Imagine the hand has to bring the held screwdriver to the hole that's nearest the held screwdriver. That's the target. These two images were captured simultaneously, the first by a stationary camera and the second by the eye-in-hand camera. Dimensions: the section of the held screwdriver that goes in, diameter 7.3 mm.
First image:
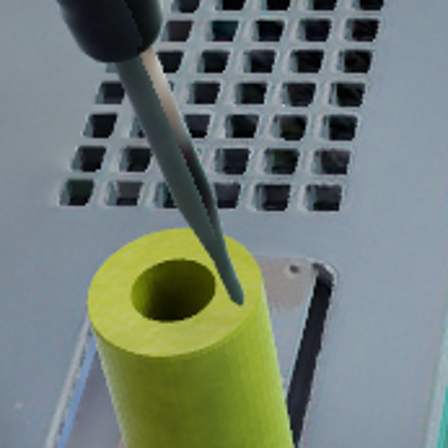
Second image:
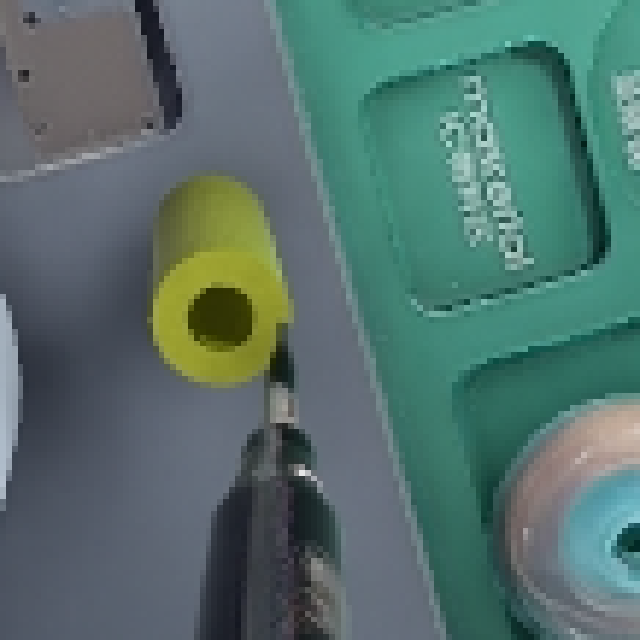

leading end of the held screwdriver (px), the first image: x=241, y=304
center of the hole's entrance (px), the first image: x=173, y=290
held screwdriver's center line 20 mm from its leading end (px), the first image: x=177, y=157
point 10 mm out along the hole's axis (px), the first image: x=154, y=212
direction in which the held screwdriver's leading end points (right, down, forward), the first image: [0.35, 0.59, 0.73]
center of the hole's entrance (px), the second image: x=221, y=318
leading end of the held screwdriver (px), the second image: x=283, y=321
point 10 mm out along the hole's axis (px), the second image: x=223, y=340
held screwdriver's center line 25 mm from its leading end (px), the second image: x=280, y=411
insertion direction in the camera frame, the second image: [-0.02, -0.24, 0.97]
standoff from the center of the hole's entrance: 1 mm
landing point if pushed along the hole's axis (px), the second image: x=283, y=319
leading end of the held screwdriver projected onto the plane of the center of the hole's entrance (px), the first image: x=242, y=311

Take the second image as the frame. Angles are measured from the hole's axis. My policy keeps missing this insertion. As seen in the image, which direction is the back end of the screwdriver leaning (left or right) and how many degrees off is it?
Left, 4 degrees

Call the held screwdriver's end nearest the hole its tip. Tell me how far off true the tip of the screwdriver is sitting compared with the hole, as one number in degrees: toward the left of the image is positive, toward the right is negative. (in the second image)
-4°

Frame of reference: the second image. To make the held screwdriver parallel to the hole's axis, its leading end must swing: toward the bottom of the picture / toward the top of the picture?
down

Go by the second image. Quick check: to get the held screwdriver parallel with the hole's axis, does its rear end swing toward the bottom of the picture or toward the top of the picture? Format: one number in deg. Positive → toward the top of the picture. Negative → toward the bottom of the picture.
7

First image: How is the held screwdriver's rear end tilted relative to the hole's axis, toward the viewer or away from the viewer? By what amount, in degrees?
toward, 3°

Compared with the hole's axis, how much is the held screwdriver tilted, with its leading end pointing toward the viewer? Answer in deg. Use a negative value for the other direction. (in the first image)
-3

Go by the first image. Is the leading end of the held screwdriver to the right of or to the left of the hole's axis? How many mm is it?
right, 6 mm

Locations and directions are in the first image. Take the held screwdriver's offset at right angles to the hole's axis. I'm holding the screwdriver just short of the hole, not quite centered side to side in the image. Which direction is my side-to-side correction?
Leftward.

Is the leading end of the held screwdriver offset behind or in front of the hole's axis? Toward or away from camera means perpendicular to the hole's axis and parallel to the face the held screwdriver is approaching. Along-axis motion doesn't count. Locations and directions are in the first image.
in front
